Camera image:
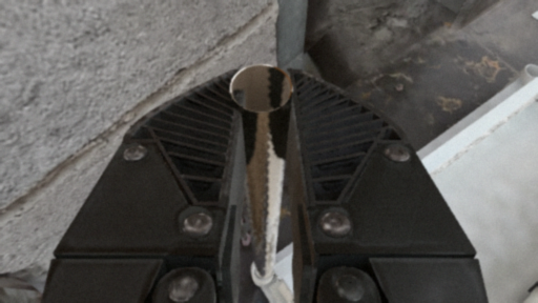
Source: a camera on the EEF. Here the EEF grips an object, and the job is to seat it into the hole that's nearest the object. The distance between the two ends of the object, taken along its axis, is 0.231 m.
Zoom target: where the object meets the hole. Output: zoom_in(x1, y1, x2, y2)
zoom_in(210, 193, 320, 303)
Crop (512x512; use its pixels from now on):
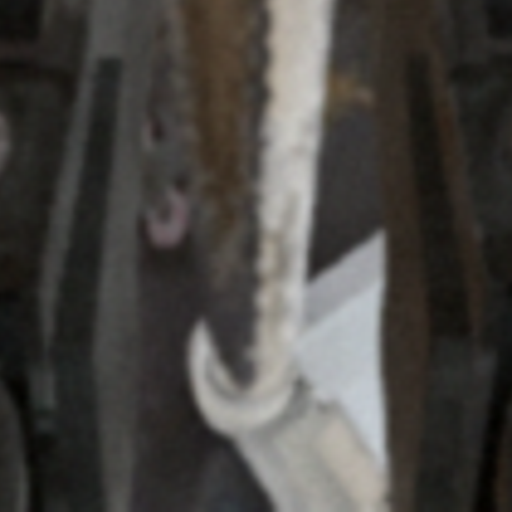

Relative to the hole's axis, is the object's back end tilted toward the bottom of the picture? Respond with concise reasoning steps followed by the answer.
Bottom at [253, 354]
50 mm back along its center line: [252, 292]
If it were straight, that would be at [254, 311]
The difference has a component of 19.5 px toward the top of the picture
At about 6.79 px/mm, that's 19.5 / 6.79 = 2.9 mm
Its back end leans asin(2.9 / 50) = 3° that way, so its bottom points toward the bottom of the picture
Answer: no

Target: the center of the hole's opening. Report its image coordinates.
[243, 354]

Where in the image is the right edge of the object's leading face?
[296, 354]

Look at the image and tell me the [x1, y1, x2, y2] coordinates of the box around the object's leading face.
[210, 310, 296, 400]

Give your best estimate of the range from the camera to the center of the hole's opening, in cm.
30.3 cm

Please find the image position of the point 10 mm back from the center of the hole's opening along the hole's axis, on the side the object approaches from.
[243, 347]

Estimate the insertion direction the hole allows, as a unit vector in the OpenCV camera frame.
[-0.02, 0.44, 0.90]

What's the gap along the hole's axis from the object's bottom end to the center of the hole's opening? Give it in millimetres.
Can't tell exactly from nearly end-on: about 0 to 8 mm. A side view would settle it.

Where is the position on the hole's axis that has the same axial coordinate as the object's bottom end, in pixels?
[243, 353]

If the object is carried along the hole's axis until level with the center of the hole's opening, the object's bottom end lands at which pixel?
[253, 356]

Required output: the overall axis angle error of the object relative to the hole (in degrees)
3
